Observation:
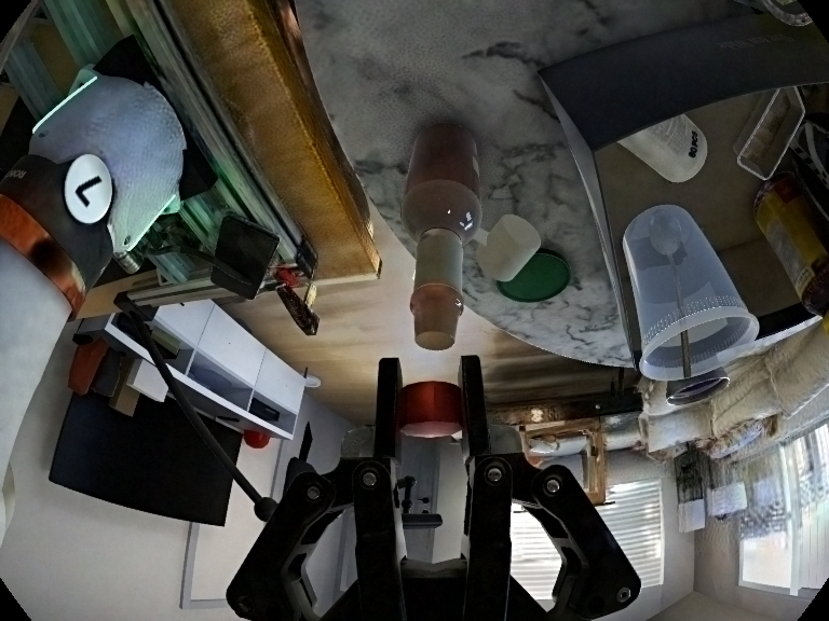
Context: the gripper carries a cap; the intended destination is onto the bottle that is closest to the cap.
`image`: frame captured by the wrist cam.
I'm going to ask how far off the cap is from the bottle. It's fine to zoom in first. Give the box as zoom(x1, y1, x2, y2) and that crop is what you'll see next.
zoom(320, 240, 520, 440)
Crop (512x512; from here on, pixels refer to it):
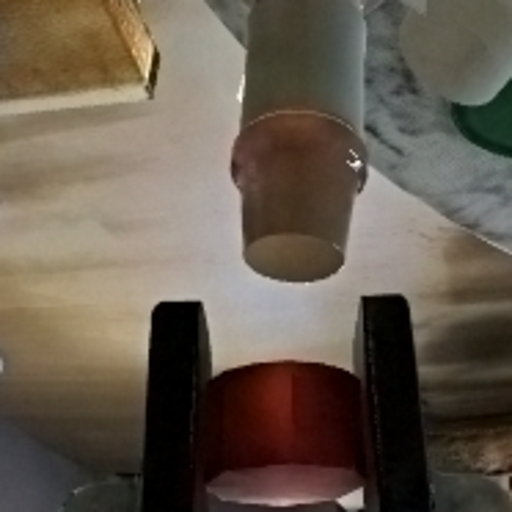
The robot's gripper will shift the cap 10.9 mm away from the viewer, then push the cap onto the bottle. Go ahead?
Not yet. Swing the cap's rear end 5.2° to the left, pivoting on its leading end. Then make that move, and slide it straight on.
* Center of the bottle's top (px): (293, 259)
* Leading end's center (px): (282, 392)
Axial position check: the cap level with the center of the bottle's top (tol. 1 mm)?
No
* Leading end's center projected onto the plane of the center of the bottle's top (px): (294, 228)
